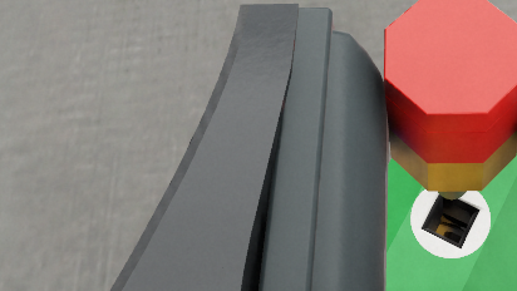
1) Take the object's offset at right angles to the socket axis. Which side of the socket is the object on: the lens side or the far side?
the lens side
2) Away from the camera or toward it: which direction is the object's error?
Toward the camera.
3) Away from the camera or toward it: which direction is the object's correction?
Away from the camera.
